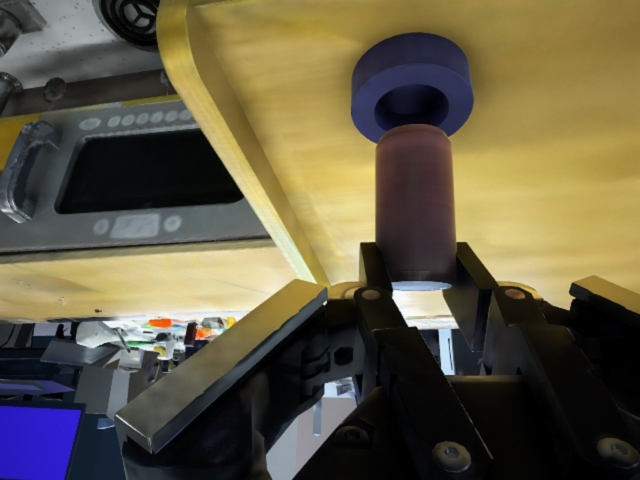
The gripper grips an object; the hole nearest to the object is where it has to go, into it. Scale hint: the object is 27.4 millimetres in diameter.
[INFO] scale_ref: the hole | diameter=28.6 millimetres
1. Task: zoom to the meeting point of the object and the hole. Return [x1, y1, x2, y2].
[260, 20, 610, 370]
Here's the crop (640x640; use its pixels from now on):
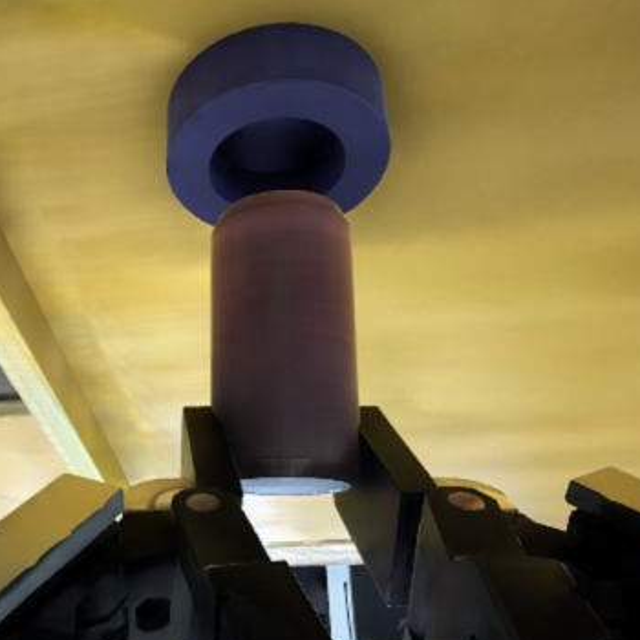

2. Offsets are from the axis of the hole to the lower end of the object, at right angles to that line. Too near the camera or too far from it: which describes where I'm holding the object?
Too near the camera.

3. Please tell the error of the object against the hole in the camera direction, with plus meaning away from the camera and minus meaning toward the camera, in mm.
-3 mm

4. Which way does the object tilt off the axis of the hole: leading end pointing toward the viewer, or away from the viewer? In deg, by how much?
toward, 12.8°

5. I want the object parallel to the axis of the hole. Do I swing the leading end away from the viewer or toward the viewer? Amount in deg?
away, 12.8°

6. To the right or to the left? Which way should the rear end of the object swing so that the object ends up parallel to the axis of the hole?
right

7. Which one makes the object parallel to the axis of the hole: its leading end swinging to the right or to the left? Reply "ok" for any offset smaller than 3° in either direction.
ok

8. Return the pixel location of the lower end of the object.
(279, 218)

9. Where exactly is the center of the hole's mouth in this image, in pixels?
(276, 167)

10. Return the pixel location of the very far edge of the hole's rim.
(278, 211)

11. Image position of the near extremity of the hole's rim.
(273, 117)

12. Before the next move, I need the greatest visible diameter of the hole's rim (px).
139 px

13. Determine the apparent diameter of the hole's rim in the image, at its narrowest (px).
93 px

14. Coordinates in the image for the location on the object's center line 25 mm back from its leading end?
(282, 337)

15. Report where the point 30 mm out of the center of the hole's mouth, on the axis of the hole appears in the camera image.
(283, 285)

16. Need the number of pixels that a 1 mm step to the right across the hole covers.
4.8

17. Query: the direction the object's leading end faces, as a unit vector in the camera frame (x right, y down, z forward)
[0.03, -0.97, 0.24]

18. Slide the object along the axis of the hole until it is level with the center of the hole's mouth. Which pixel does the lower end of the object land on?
(275, 157)

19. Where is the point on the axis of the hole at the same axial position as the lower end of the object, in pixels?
(279, 227)

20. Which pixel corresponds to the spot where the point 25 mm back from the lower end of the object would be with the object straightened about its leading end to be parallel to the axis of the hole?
(285, 324)
